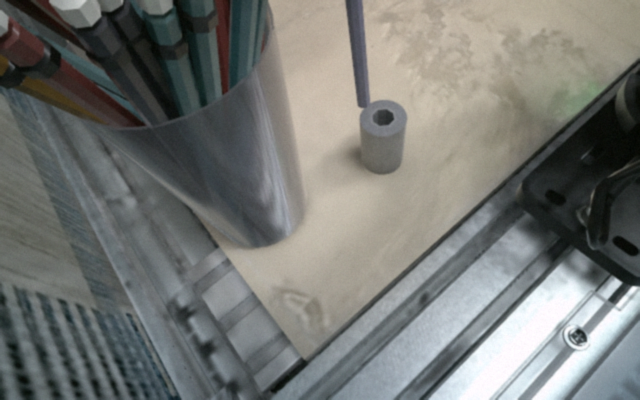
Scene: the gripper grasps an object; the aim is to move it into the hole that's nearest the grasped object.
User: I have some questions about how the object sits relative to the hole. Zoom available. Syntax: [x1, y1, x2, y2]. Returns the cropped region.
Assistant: [310, 60, 430, 180]
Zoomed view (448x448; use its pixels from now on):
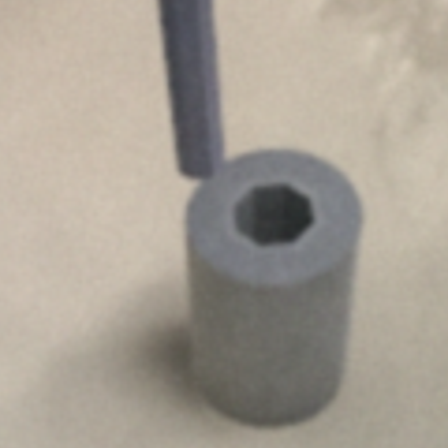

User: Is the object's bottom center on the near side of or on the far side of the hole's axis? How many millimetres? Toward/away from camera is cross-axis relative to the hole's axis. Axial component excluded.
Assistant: 4.1 mm to the near side

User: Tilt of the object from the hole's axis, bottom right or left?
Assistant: Right

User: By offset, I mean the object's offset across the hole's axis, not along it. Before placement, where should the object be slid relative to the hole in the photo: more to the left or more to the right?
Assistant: It should be slid more to the right.

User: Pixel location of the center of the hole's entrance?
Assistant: [273, 214]

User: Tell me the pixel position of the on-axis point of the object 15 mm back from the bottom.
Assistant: [193, 83]

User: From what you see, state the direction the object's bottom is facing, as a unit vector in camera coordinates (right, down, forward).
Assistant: [0.17, 0.51, 0.84]

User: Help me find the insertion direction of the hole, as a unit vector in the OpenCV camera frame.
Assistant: [0.13, 0.47, 0.87]

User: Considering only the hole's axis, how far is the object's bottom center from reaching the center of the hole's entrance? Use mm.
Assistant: 15.8 mm

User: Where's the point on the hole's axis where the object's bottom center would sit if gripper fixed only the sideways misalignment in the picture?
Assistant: [275, 140]

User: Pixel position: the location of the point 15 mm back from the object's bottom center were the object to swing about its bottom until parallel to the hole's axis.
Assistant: [198, 86]

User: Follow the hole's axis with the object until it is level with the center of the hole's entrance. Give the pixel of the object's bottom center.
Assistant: [203, 237]

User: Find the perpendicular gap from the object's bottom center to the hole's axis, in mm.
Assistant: 11.2
